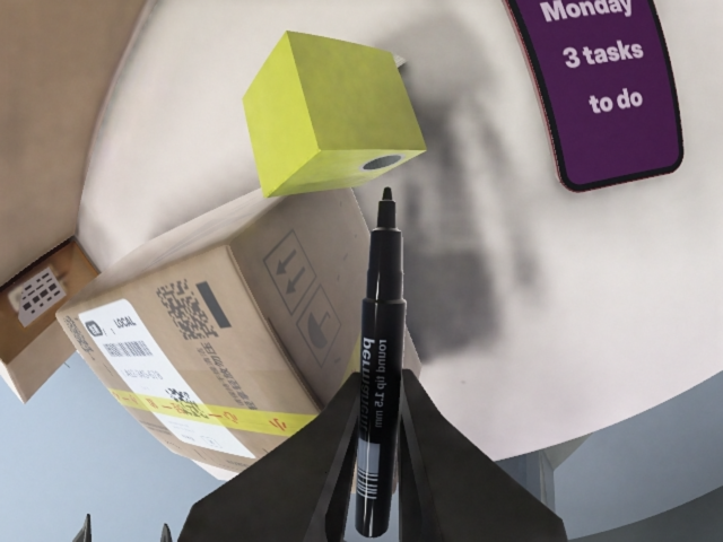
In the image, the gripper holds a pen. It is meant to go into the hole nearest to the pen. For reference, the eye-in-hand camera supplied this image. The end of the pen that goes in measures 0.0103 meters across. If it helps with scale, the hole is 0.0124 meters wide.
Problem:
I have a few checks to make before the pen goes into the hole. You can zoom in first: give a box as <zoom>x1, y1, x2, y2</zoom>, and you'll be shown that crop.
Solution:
<zoom>280, 100, 480, 300</zoom>
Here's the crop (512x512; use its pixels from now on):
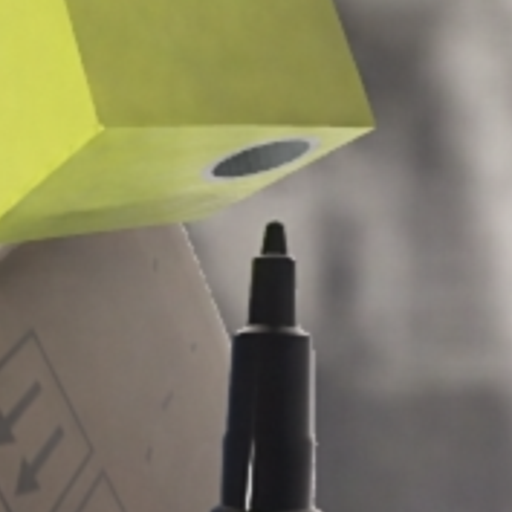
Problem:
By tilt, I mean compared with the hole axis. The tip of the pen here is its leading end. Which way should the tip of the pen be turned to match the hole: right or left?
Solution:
Left
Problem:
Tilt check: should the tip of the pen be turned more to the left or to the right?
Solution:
left
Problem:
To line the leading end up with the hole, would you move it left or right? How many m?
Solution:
Right, 0.0004 m
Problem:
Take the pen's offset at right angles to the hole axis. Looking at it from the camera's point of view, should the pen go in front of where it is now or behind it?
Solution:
front
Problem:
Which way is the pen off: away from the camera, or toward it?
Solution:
away
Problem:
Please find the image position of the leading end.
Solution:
(275, 217)
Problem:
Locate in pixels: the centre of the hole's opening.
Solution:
(261, 159)
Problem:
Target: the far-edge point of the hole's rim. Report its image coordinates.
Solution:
(264, 171)
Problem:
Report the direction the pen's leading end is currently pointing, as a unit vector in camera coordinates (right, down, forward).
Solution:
[0.03, -1.00, -0.05]
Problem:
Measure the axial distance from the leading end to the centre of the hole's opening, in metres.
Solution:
0.0067 m
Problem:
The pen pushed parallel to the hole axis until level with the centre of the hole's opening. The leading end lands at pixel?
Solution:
(260, 168)
